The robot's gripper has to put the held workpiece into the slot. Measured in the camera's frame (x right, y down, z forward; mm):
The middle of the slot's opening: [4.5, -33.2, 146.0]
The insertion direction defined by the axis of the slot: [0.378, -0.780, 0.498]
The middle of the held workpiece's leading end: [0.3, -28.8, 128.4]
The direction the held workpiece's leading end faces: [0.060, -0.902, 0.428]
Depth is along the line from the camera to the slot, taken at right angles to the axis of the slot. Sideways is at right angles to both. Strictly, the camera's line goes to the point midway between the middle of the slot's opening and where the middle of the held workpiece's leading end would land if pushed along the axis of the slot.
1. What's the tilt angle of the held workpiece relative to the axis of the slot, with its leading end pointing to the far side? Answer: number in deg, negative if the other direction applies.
-1

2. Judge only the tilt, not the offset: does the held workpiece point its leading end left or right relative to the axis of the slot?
left

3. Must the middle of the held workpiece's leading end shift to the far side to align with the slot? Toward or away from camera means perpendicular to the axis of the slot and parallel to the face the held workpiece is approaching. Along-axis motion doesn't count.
yes
